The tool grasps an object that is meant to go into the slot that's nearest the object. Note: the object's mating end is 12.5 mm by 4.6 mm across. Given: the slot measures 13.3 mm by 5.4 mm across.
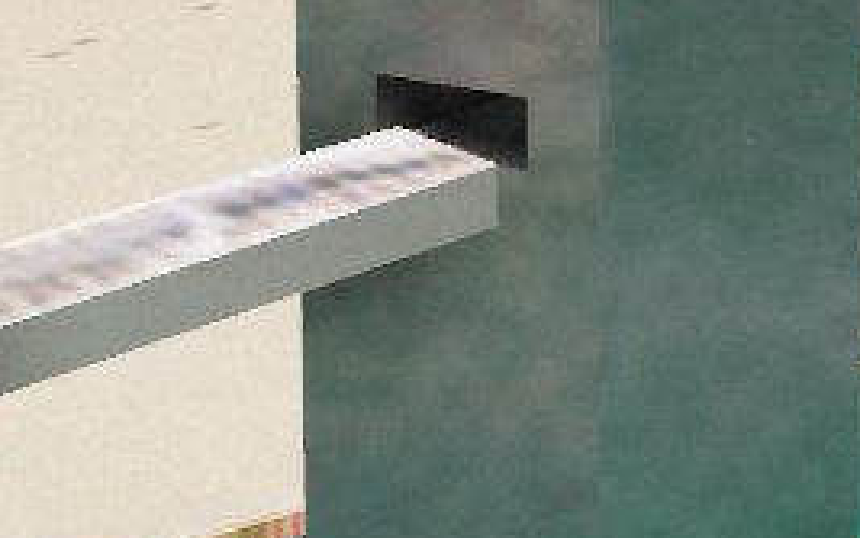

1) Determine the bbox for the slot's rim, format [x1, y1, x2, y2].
[374, 73, 527, 170]
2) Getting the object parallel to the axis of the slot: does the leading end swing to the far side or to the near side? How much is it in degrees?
13° to the far side
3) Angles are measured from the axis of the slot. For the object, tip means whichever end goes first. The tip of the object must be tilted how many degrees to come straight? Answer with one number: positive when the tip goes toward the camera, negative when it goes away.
-13°
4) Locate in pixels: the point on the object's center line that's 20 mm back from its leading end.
(243, 238)
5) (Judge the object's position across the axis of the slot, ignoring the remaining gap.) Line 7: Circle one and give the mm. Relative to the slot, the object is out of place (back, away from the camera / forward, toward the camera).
Forward, toward the camera, 0.7 mm
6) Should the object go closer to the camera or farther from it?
Farther
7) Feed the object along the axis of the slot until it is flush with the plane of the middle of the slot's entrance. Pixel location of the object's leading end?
(475, 164)
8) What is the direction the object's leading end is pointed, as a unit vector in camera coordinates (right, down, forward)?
[0.80, -0.20, 0.57]
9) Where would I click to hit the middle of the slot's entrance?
(449, 121)
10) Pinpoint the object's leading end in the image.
(454, 172)
